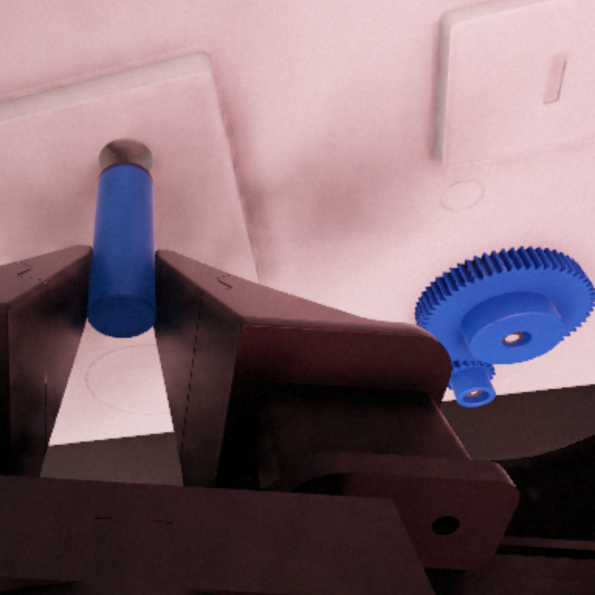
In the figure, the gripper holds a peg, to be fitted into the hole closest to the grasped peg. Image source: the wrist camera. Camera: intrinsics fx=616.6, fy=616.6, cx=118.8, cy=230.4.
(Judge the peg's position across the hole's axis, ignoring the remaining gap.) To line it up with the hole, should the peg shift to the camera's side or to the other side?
the other side
